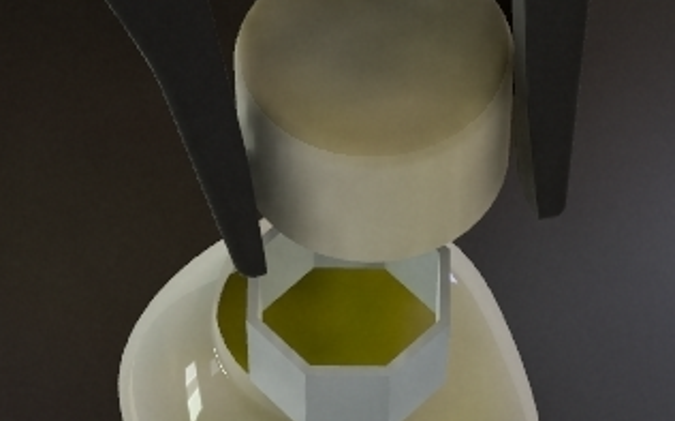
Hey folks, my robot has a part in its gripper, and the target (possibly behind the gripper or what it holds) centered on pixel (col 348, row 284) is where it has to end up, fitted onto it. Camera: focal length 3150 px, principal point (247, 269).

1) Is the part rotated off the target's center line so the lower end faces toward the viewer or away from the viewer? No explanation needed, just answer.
toward
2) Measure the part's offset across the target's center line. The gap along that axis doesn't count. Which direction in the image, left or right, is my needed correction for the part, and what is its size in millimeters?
Left, 3.2 mm
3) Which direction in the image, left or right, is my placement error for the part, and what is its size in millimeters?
Right, 3.2 mm
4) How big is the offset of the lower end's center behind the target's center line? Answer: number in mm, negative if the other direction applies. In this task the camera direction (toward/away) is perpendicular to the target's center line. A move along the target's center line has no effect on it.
6.0
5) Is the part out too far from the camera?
Yes
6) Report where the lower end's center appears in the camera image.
(374, 150)
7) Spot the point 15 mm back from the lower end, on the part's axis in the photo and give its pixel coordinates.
(373, 76)
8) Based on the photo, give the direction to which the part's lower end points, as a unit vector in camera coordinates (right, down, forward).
[0.04, 0.57, 0.82]
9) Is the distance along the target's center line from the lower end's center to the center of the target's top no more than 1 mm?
no
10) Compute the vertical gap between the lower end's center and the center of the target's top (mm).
24.4
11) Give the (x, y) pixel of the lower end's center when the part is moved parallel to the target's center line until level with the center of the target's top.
(372, 244)
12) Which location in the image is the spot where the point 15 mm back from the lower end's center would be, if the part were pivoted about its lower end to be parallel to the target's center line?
(374, 87)
